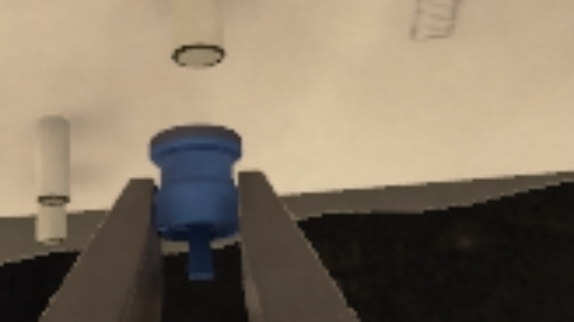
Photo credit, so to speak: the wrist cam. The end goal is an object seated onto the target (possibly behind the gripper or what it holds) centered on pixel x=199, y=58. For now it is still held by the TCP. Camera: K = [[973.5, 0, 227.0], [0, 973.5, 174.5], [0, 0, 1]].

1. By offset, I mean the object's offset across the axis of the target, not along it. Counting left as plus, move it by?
-1.2 mm
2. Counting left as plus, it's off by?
1.2 mm
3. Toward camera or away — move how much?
3.6 mm toward the camera.
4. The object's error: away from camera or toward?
Away from the camera.
